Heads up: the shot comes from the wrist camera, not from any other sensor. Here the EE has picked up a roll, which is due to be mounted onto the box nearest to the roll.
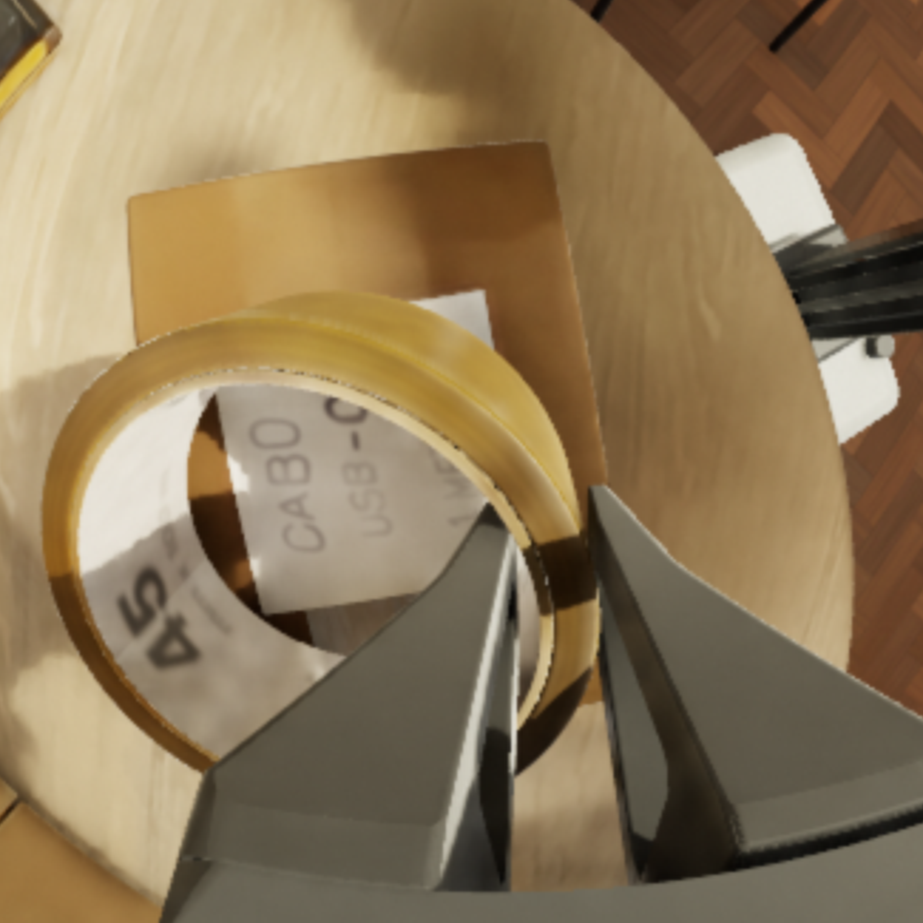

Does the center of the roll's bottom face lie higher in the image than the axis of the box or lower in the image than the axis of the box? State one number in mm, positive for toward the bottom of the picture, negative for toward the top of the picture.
7
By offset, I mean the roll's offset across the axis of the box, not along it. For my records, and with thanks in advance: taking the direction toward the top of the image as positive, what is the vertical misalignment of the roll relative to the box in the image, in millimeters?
-7 mm
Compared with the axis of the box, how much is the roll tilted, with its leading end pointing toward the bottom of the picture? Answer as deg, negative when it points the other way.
-11
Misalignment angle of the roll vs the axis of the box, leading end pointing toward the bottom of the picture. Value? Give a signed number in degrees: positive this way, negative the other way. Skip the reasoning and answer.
-11
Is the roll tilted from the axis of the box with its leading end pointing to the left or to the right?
right
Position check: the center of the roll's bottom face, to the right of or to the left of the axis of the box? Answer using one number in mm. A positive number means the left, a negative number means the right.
3
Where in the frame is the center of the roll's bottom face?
[349, 512]
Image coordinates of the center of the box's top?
[371, 471]
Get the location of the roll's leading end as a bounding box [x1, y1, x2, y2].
[152, 290, 573, 687]
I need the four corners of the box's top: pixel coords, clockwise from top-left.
[128, 197], [548, 139], [635, 699], [229, 756]
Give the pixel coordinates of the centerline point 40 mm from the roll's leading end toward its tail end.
[296, 610]
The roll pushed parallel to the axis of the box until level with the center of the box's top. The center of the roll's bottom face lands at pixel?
[357, 498]
